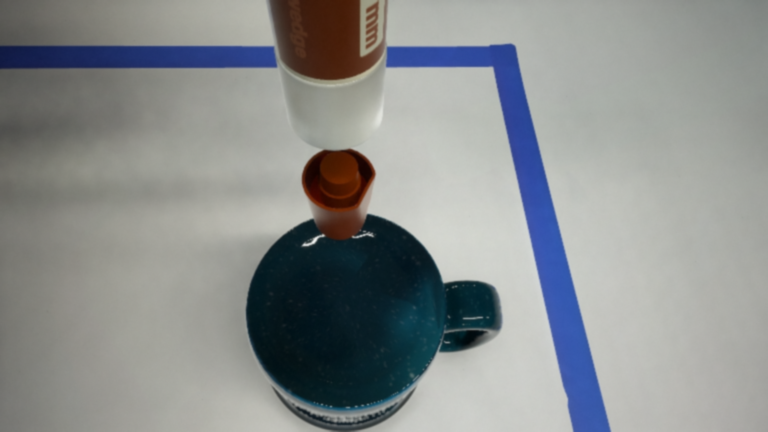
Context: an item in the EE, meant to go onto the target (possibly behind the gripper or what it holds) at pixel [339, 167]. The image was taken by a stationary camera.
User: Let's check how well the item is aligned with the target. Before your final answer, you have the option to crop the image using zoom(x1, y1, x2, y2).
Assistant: zoom(180, 0, 520, 340)
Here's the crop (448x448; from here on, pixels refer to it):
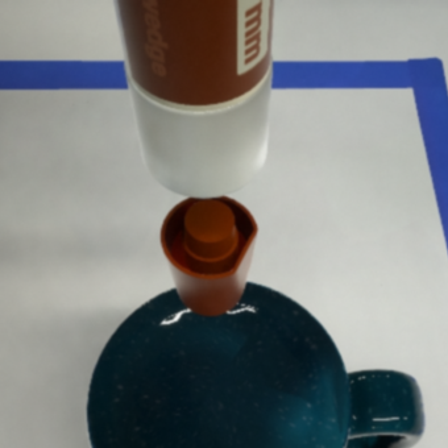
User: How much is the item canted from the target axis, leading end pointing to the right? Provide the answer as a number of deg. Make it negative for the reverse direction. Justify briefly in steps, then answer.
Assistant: Leading end at [204, 148]
20 mm back along its center line: [197, 33]
If it were straight, that would be at [202, 39]
The difference has a component of 5.4 px to the left
At about 8.75 px/mm, that's 5.4 / 8.75 = 0.6 mm
Its top leans asin(0.6 / 20) = 2° that way, so its leading end points to the right
Answer: +2
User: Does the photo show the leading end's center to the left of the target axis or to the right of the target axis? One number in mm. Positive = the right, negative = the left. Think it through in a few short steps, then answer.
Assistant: Leading end at [204, 148], target at [209, 220]
Gap along the axis ≈ 26.1 mm
Pushed straight on, it lands at [206, 239]
Its miss has a component of 3.6 px to the left
Scale that way ≈ 5.54 px/mm
Offset = 3.6 / 5.54 = 0.6 mm
Answer: -0.6
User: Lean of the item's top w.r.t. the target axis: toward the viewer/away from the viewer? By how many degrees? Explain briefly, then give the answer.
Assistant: Leading end at [204, 148]
20 mm back along its center line: [197, 33]
If it were straight, that would be at [202, 39]
The difference has a component of 6.2 px away from the viewer
At about 6.37 px/mm, that's 6.2 / 6.37 = 1.0 mm
Its top leans asin(1.0 / 20) = 3° that way, so its leading end points toward the viewer
Answer: Away, 3°
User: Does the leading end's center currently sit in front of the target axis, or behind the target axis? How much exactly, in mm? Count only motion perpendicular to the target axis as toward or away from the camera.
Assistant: In front, 4.0 mm
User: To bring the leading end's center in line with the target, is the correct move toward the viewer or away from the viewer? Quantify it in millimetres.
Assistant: Away, 4.0 mm
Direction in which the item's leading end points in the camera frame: [-0.05, 0.48, 0.88]
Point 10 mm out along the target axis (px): [209, 189]
